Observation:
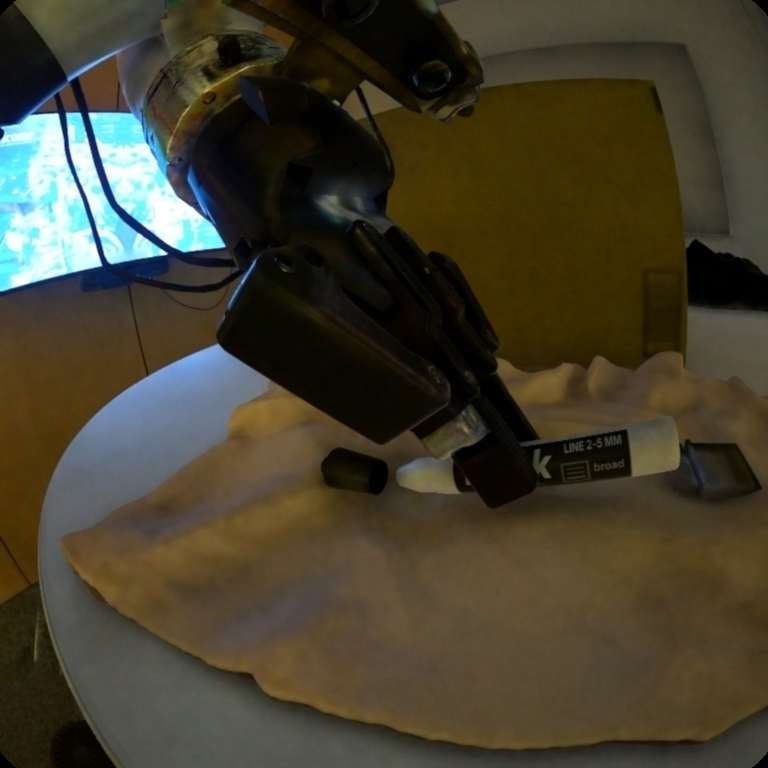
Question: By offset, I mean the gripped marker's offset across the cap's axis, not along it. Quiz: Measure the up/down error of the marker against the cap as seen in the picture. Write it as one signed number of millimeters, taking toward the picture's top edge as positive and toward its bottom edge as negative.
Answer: +2.6 mm

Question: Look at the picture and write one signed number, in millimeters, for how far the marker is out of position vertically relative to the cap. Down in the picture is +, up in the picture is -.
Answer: -2.6 mm

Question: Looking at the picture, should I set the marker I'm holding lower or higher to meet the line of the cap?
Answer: lower

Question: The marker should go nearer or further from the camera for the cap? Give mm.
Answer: Nearer, 7.1 mm.

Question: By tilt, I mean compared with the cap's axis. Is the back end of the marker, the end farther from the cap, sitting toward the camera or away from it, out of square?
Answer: Toward the camera

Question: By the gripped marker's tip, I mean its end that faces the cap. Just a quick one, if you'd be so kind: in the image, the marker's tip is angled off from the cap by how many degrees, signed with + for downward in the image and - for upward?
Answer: +12°

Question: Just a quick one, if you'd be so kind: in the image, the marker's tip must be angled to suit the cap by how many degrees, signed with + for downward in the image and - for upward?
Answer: -12°

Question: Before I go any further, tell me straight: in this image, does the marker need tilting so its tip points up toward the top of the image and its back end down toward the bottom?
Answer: Yes
